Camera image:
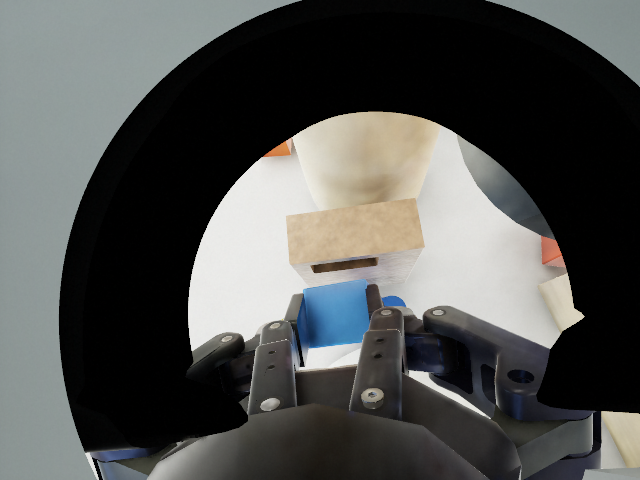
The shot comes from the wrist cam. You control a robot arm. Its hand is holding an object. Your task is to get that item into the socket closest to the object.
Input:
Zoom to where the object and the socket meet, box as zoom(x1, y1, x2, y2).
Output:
zoom(230, 200, 410, 380)
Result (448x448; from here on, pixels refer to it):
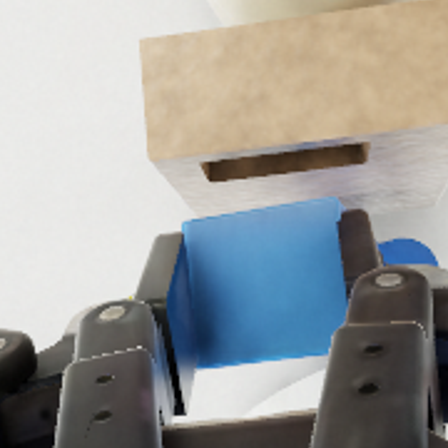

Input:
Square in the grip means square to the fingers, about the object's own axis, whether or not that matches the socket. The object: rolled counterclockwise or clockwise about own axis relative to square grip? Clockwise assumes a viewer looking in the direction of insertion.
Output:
Counterclockwise

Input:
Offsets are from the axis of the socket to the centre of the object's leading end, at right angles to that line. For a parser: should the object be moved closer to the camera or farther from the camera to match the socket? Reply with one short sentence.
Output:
It should be moved farther from the camera.

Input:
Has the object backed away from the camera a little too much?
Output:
No

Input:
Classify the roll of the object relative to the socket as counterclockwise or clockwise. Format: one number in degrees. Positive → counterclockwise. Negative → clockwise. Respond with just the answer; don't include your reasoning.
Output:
+9

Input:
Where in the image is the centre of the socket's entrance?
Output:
(285,163)

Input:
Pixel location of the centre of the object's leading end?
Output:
(264,212)

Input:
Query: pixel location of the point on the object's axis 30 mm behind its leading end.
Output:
(283,360)

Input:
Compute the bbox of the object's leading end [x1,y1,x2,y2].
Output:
[177, 193, 347, 228]

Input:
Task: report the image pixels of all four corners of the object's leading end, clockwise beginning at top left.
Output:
(177,219), (336,193), (347,205), (200,228)

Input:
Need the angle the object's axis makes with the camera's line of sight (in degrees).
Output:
81°

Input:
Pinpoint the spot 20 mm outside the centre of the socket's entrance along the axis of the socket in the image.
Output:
(297,253)

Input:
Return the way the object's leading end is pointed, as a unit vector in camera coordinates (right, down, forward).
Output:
[-0.11, -0.95, 0.29]

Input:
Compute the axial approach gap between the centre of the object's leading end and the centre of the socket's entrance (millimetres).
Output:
11.9 mm

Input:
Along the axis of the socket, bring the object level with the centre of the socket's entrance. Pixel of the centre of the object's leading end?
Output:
(258,157)

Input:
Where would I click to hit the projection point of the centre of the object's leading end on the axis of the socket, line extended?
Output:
(292,216)
